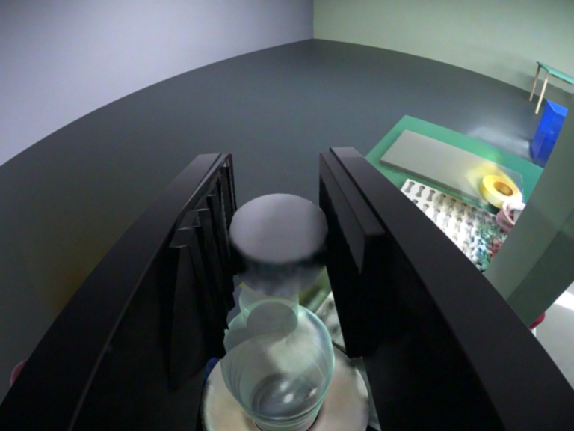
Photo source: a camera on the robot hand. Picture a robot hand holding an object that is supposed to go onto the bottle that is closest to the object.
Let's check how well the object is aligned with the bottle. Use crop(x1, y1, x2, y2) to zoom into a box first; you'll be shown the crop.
crop(180, 170, 420, 410)
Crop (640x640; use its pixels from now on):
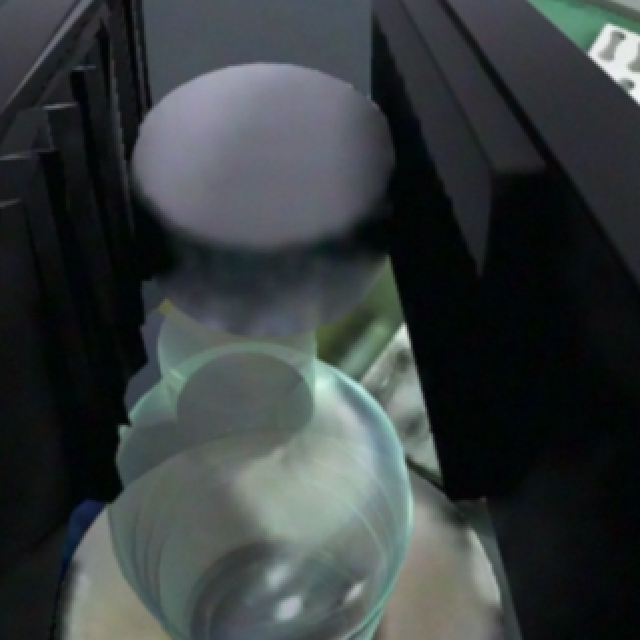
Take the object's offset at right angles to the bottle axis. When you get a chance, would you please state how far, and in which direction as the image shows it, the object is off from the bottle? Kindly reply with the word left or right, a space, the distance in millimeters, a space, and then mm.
right 4.8 mm
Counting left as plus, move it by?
4.8 mm
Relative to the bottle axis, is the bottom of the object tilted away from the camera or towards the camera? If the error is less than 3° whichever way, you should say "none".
none
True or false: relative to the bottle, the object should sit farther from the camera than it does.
True
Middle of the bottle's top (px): x=236, y=342
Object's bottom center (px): x=266, y=239
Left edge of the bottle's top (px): x=156, y=348
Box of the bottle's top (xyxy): [157, 279, 315, 412]
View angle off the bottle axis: 33°
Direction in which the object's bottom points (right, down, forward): [0.01, 0.73, 0.68]
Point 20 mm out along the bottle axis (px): x=224, y=252
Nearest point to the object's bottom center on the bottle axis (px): x=217, y=193
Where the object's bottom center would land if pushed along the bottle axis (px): x=275, y=383
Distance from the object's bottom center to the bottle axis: 8.6 mm
